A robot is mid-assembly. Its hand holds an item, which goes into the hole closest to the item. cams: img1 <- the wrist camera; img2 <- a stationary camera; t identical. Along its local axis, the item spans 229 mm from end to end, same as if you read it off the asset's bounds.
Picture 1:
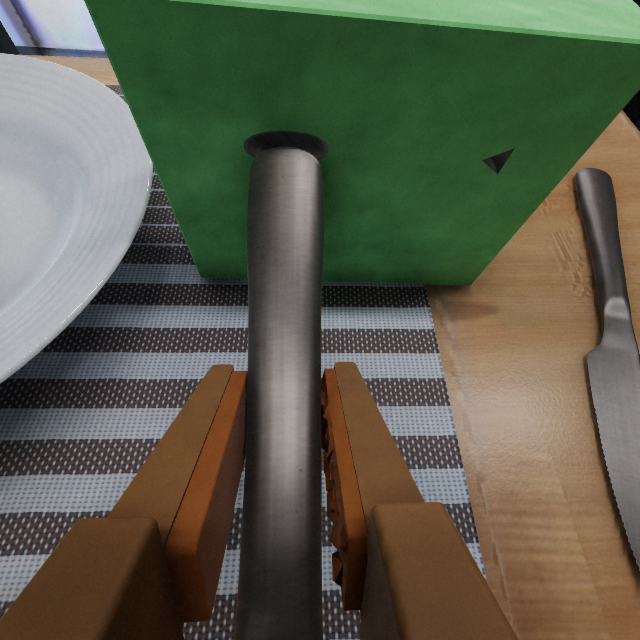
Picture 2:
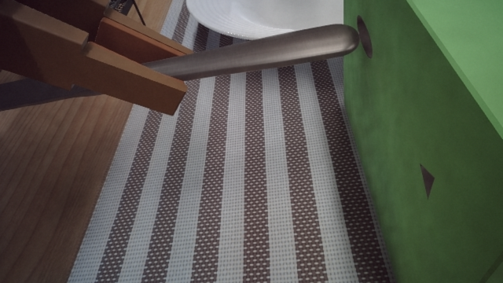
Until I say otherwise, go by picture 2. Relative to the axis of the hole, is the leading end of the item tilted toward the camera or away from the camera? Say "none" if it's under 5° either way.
none
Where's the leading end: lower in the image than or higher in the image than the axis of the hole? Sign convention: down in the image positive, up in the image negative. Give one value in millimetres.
-0.4
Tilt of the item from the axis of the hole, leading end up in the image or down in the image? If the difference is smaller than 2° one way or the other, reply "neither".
neither
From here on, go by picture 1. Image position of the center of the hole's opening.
[286, 148]
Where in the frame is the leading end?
[286, 150]
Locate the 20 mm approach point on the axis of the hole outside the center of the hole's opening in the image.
[283, 196]
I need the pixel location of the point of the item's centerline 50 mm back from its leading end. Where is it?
[283, 298]
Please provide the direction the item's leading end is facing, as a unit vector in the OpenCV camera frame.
[-0.03, -0.88, 0.47]
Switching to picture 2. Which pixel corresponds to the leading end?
[358, 35]
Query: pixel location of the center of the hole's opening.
[364, 35]
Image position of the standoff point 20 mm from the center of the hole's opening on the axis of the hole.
[308, 45]
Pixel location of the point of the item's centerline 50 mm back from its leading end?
[224, 59]
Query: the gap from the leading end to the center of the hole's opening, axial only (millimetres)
1.9 mm
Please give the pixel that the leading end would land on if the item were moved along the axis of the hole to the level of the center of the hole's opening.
[364, 34]
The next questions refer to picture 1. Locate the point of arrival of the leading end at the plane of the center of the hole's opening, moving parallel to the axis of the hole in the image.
[287, 146]
